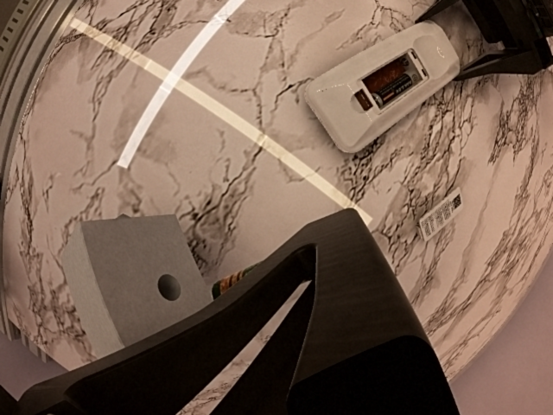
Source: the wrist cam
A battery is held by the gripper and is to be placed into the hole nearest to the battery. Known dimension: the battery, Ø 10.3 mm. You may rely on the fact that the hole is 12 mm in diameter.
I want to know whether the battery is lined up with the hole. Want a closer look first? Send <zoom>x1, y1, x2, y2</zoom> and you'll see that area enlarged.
<zoom>120, 240, 270, 390</zoom>
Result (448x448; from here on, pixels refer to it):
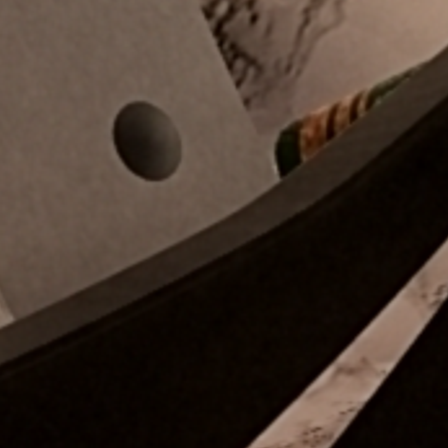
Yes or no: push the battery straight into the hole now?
No. Shift the battery 10.9 mm up in the image and 5.5 mm farther from the camera. Then push it straight in.
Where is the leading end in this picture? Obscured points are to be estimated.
(303, 167)
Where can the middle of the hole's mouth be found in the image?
(148, 141)
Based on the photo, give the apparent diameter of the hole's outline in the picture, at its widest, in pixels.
84
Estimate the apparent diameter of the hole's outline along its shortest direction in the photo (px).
64
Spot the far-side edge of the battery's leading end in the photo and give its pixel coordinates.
(329, 152)
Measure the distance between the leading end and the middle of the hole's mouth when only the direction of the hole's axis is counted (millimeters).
31.1
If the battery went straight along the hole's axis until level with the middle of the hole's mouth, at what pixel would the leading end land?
(153, 223)
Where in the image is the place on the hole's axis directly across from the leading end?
(289, 67)
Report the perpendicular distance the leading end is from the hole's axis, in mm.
12.2
